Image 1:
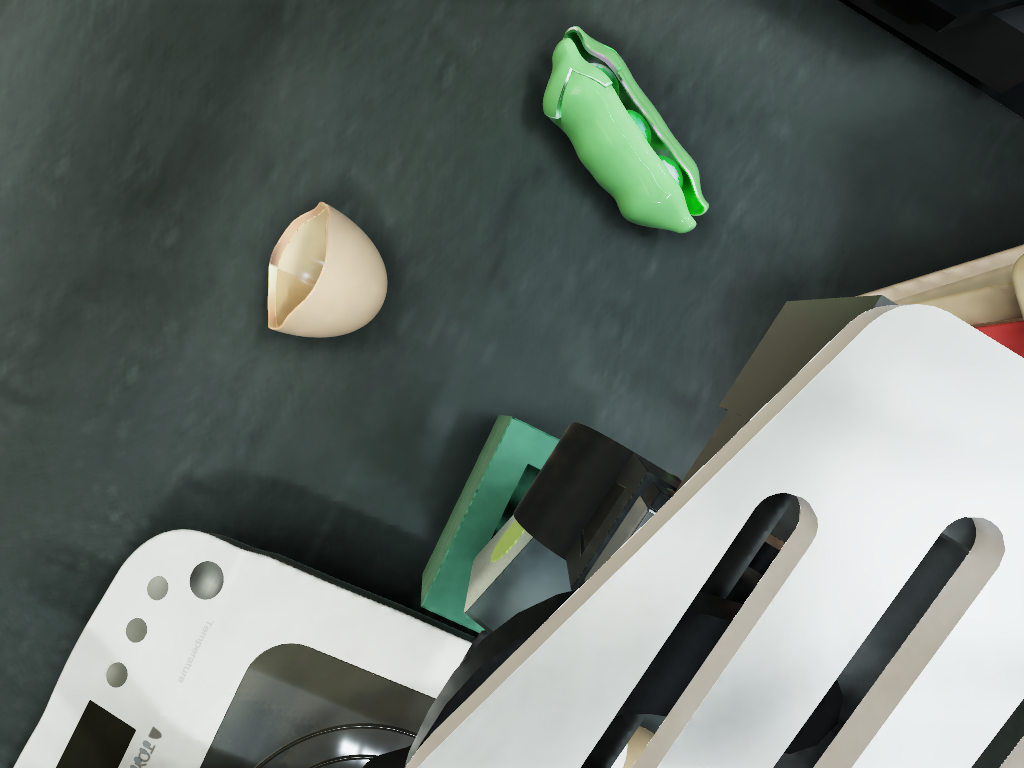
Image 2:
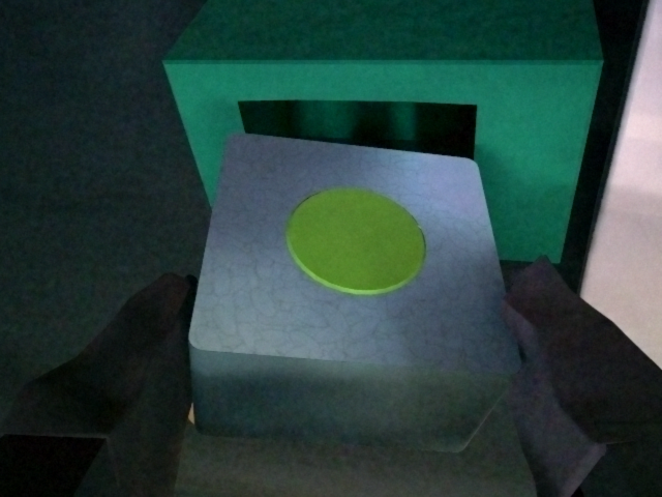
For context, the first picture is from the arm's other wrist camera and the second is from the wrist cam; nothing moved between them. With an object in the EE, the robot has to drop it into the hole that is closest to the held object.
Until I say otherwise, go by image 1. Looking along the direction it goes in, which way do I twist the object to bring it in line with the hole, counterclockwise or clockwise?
Twist it 14.5° counterclockwise.

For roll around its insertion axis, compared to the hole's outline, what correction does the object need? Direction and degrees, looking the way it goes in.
Counterclockwise 14.5°

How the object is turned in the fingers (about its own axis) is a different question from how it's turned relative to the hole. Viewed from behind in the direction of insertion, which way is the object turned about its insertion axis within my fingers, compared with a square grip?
Clockwise

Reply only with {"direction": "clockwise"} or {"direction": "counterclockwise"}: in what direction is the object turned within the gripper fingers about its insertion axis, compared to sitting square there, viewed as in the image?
{"direction": "clockwise"}

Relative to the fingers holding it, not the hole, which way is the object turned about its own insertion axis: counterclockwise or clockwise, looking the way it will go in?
Clockwise

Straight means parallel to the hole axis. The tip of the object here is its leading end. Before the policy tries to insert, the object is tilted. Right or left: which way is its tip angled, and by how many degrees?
Right, 7.8 degrees

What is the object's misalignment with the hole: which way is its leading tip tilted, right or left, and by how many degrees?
Right, 7.8 degrees

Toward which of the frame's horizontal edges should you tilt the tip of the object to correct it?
Toward the bottom edge
